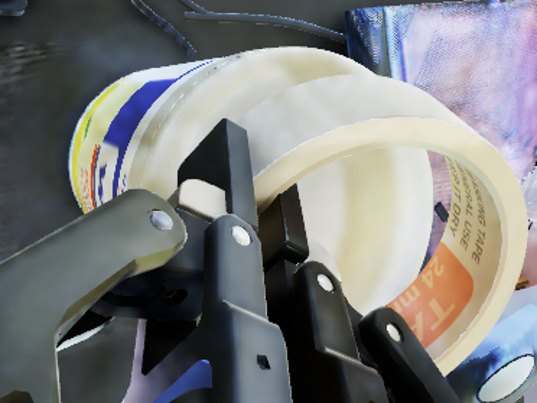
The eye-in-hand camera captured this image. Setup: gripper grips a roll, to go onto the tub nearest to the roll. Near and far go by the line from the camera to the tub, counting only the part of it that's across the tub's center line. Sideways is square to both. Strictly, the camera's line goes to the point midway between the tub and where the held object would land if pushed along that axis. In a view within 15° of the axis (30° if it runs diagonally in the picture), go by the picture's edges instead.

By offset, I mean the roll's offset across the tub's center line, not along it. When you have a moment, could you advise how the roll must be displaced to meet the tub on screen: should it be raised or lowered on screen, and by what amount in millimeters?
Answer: Raised, 1.1 mm
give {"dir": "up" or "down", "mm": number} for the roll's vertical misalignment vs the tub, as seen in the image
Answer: {"dir": "down", "mm": 1.1}
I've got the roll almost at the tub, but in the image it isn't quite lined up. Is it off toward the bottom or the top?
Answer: bottom
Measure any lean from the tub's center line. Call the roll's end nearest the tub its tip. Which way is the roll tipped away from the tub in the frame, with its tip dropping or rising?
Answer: rising
